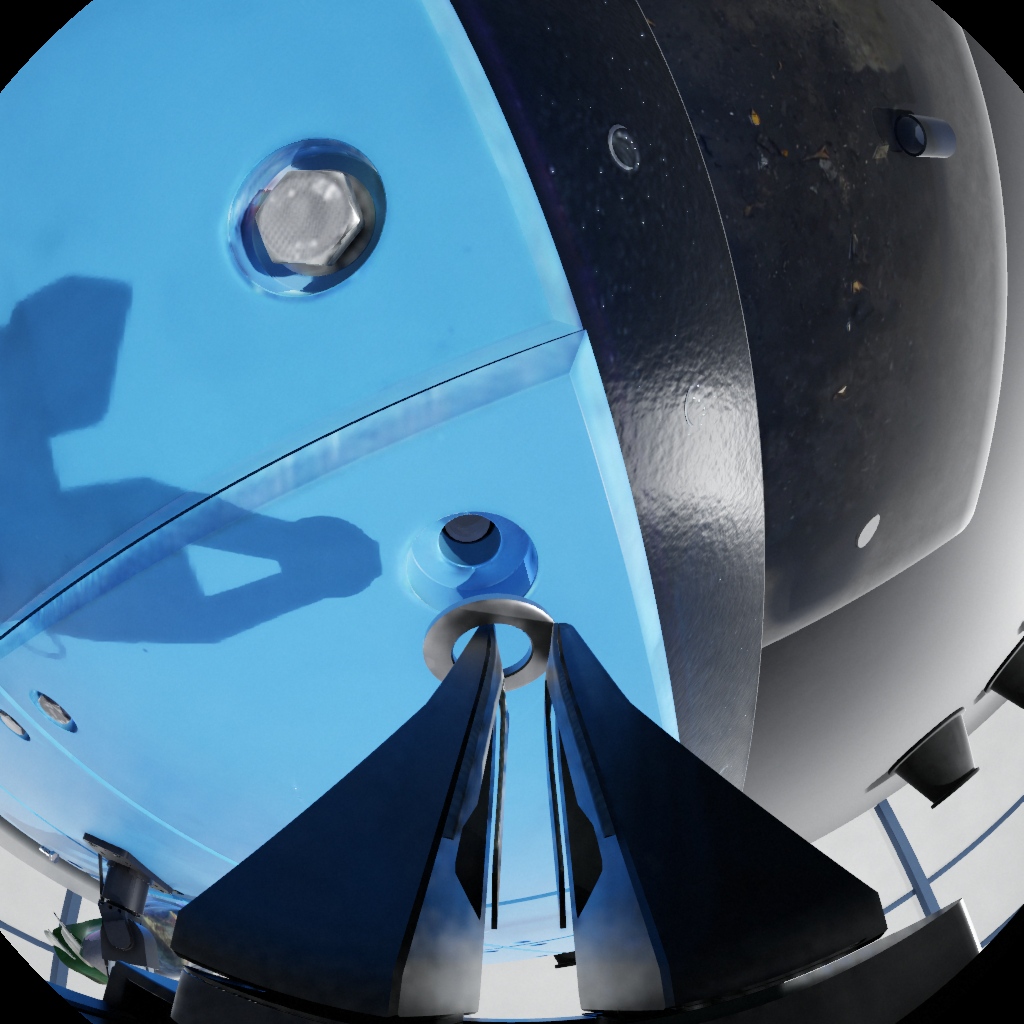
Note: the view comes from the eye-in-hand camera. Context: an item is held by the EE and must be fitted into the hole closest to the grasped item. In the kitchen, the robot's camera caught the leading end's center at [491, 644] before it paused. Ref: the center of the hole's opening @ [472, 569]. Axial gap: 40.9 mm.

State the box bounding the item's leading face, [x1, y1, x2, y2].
[422, 592, 558, 687]
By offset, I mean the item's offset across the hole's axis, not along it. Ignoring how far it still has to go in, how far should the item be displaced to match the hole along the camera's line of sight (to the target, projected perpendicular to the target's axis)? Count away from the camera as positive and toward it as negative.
+9 mm
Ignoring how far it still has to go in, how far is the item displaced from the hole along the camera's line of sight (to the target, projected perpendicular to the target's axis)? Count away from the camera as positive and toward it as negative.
-9 mm
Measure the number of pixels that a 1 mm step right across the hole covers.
3.3
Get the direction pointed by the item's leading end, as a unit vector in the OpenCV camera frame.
[-0.13, -0.48, 0.87]
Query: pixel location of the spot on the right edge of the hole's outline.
[537, 562]
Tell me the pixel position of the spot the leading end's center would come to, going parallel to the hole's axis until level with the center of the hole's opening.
[478, 543]
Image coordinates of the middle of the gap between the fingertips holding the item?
[521, 648]
